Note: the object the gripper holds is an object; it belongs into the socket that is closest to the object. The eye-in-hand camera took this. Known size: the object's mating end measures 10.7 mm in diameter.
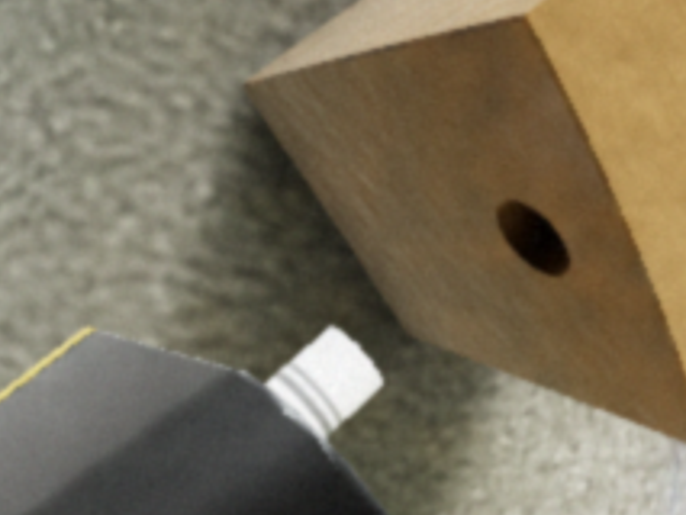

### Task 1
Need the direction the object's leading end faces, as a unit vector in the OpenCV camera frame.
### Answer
[0.75, -0.63, 0.19]
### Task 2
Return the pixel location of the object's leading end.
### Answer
(355, 357)
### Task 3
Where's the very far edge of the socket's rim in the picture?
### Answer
(516, 253)
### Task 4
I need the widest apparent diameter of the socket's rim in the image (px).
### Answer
96 px
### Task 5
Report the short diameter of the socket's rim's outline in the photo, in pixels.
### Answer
45 px
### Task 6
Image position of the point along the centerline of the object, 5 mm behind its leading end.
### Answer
(328, 381)
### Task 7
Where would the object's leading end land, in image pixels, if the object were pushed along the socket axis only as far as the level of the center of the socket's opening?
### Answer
(497, 225)
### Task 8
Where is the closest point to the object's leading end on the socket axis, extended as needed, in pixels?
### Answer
(386, 378)
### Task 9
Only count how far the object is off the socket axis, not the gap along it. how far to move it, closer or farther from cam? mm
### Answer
closer, 5.3 mm
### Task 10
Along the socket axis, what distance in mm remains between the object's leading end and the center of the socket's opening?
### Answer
29.5 mm
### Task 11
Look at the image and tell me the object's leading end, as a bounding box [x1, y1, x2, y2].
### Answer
[328, 327, 382, 386]
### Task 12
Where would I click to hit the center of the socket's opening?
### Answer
(532, 238)
